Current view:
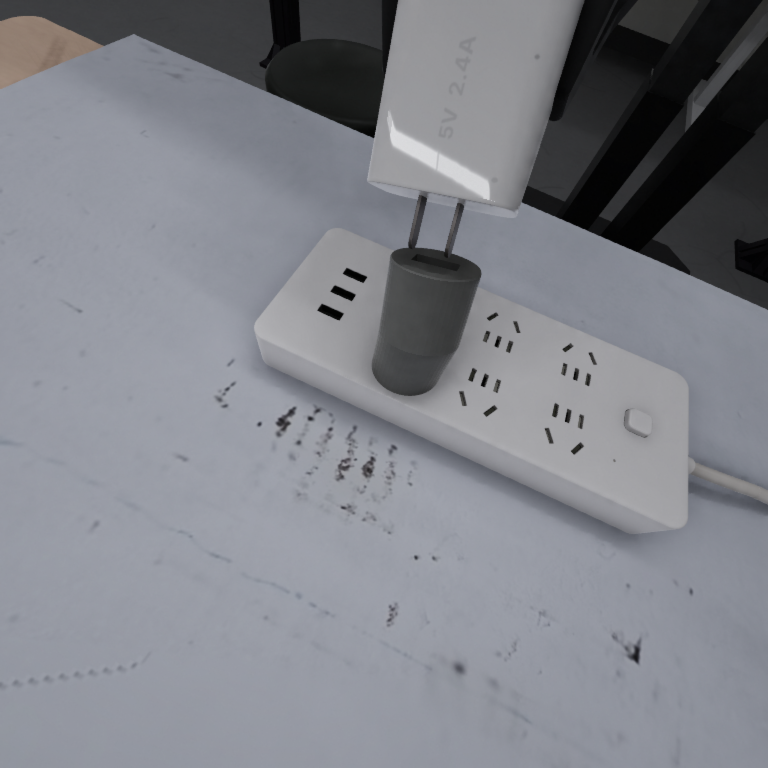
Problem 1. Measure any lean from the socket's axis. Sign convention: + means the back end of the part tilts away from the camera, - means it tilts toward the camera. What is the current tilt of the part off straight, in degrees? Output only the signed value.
+13

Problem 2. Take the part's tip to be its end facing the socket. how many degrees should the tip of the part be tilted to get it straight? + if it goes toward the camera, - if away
-13°

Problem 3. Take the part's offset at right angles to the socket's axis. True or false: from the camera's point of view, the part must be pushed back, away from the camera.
True

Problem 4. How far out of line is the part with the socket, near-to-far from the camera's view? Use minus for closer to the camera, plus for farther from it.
-2.6 mm

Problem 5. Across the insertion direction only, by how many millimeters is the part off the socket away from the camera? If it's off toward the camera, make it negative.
-2.6 mm

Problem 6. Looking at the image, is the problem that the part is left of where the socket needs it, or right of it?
It's left of it.

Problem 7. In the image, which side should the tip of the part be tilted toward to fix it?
Right

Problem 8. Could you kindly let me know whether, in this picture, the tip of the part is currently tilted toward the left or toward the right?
The tip is tilted toward the left.
